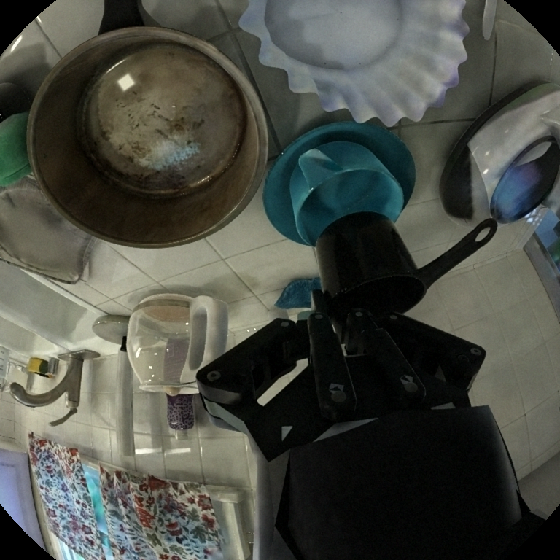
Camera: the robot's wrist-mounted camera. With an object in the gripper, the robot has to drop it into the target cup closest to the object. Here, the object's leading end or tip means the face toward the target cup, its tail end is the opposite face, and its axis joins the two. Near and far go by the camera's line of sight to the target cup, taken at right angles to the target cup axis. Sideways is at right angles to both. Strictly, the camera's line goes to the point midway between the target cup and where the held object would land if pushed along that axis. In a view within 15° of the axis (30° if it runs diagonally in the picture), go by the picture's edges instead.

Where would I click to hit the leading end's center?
[356, 240]
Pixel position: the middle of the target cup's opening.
[352, 215]
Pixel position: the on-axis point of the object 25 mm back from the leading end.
[364, 264]
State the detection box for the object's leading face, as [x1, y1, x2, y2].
[316, 209, 394, 265]
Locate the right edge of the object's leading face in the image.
[393, 226]
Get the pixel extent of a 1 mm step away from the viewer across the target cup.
0.8
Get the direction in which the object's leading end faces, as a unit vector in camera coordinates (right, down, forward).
[-0.08, -0.83, 0.55]
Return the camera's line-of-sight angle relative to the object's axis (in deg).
51.3
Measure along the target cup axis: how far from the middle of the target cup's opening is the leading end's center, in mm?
14 mm
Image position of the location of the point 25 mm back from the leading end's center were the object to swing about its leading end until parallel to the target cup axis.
[365, 265]
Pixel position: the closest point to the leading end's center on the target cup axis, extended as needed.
[358, 228]
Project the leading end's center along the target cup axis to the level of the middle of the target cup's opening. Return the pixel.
[351, 228]
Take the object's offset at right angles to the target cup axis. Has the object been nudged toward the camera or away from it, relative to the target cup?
Away from it
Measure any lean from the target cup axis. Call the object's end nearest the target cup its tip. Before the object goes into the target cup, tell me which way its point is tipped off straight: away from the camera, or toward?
Away
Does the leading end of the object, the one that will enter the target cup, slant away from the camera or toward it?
away
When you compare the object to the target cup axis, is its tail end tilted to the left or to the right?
left
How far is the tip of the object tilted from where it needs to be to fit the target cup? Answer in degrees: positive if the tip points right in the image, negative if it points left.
+1.7°
